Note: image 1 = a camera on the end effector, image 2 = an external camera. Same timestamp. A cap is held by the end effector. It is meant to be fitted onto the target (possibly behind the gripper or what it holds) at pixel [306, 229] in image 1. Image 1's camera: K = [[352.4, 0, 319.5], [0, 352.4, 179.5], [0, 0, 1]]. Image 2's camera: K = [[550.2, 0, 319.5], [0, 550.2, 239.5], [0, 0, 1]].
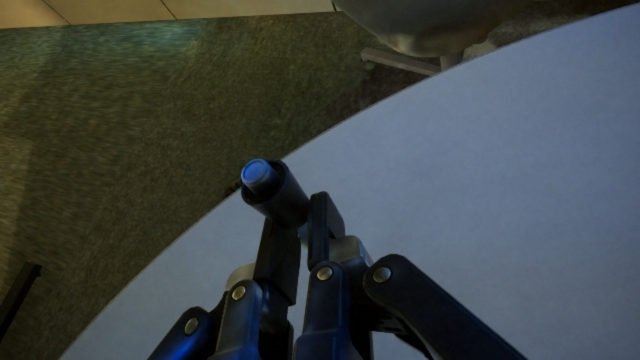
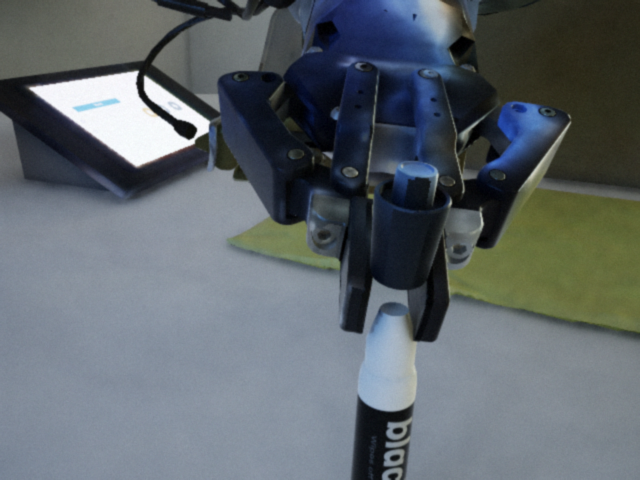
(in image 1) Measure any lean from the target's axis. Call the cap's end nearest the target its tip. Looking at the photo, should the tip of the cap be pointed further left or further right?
It should be pointed further left.
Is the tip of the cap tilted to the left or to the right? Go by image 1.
The tip is tilted to the right.
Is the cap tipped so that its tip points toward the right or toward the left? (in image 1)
Its tip points toward the right.
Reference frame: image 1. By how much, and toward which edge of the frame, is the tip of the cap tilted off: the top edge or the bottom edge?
8° toward the bottom edge
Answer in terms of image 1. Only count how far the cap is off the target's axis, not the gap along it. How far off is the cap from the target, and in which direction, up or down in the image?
3 mm up
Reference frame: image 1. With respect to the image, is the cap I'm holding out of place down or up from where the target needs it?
up
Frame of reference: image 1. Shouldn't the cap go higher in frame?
No
